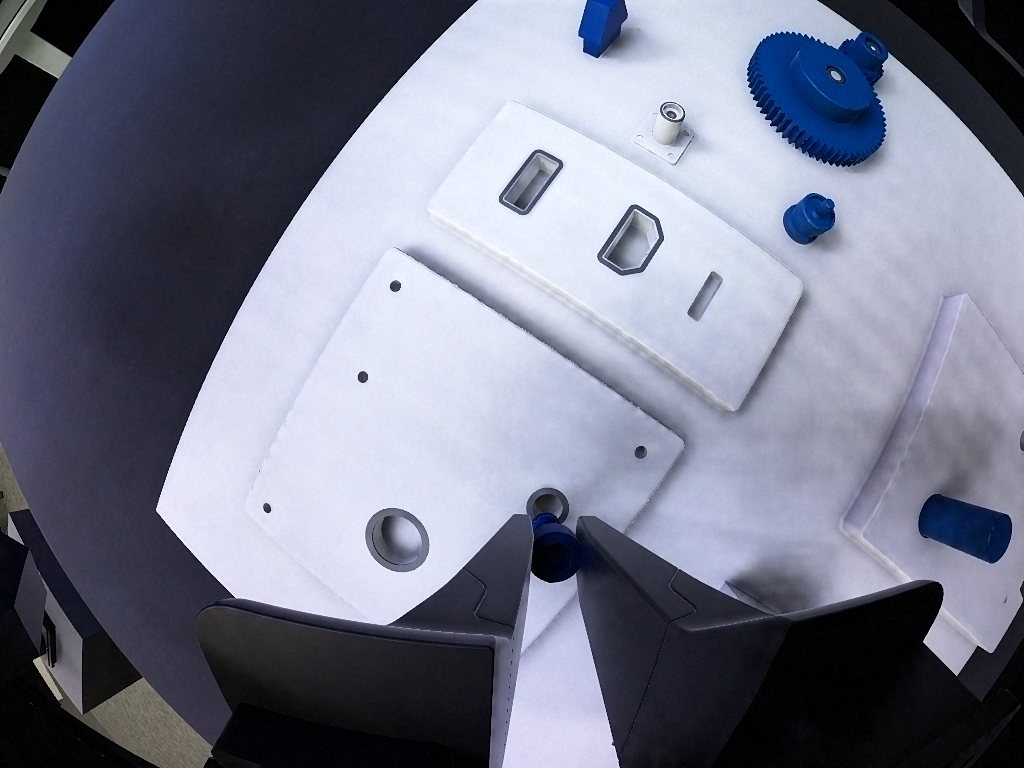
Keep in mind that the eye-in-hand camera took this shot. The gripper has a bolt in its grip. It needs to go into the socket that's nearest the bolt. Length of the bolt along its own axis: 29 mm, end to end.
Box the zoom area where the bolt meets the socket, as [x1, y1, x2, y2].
[490, 460, 600, 570]
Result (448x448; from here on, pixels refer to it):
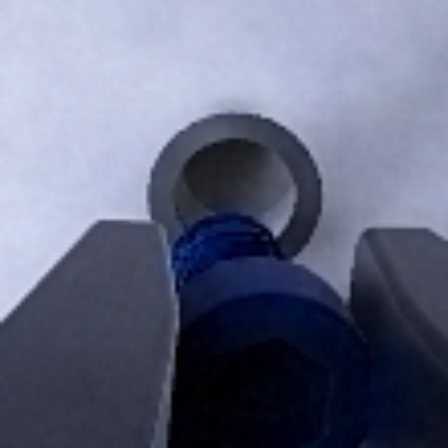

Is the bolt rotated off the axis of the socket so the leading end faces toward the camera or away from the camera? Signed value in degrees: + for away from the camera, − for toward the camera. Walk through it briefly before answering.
Leading end at [225, 266]
20 mm back along its center line: [251, 353]
If it were straight, that would be at [212, 364]
The difference has a component of 14.6 px toward the camera
At about 15.45 px/mm, that's 14.6 / 15.45 = 0.9 mm
Its tail end leans asin(0.9 / 20) = 3° that way, so its leading end points away from the camera
Answer: 3

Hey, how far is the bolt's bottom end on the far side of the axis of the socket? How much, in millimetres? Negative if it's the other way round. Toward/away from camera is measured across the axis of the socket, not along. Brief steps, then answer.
Leading end at [225, 266], socket at [234, 197]
Gap along the axis ≈ 5.1 mm
Pushed straight in, it lands at [227, 245]
Its miss has a component of 48.8 px away from the camera
Scale that way ≈ 13.08 px/mm
Offset = 48.8 / 13.08 = 3.7 mm
Answer: 3.7

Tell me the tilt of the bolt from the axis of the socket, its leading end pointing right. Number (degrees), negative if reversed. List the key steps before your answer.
Leading end at [225, 266]
20 mm back along its center line: [251, 353]
If it were straight, that would be at [212, 364]
The difference has a component of 37.7 px right
At about 16.78 px/mm, that's 37.7 / 16.78 = 2.2 mm
Its tail end leans asin(2.2 / 20) = 6° that way, so its leading end points left
Answer: -6
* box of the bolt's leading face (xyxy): [167, 210, 282, 320]
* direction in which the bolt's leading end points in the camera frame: [-0.01, 0.05, 1.00]
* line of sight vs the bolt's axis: 16°
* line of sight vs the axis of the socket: 15°
